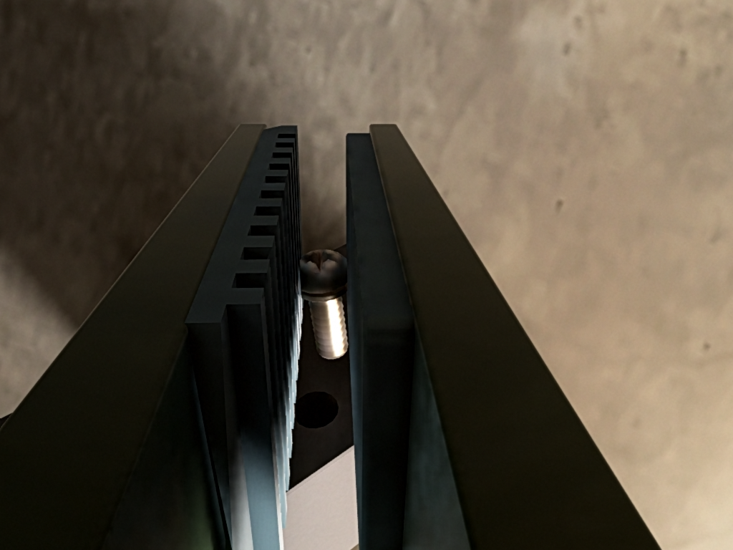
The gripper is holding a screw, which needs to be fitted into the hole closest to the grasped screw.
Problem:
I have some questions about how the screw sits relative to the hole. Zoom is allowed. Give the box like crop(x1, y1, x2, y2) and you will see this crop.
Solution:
crop(190, 190, 480, 480)
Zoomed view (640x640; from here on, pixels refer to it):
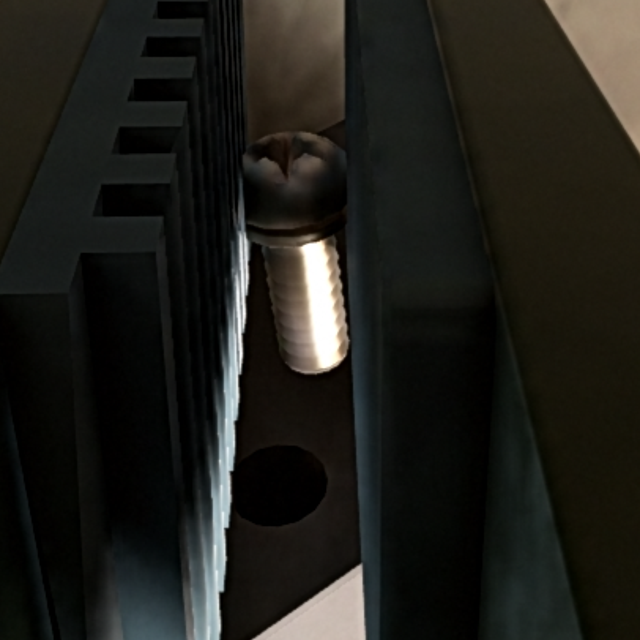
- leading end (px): [315, 351]
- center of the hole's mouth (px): [277, 484]
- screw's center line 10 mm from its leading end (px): [297, 234]
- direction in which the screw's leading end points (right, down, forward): [0.08, 0.80, 0.60]
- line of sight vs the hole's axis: 38°
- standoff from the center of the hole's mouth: 12.8 mm
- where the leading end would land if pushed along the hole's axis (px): [331, 472]
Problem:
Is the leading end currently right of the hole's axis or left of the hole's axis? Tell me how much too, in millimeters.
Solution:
4.0 mm right
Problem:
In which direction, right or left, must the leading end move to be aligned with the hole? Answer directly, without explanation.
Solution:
left
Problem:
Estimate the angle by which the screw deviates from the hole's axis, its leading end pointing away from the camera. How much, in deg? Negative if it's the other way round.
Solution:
-3
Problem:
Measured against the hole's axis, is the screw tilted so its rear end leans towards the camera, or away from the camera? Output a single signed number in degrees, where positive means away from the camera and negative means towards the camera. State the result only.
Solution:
3
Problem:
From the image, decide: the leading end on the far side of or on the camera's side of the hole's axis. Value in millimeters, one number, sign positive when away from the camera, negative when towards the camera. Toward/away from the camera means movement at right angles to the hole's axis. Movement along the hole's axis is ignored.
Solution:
0.2
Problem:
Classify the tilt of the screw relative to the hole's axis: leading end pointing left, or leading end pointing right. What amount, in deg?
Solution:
1° right
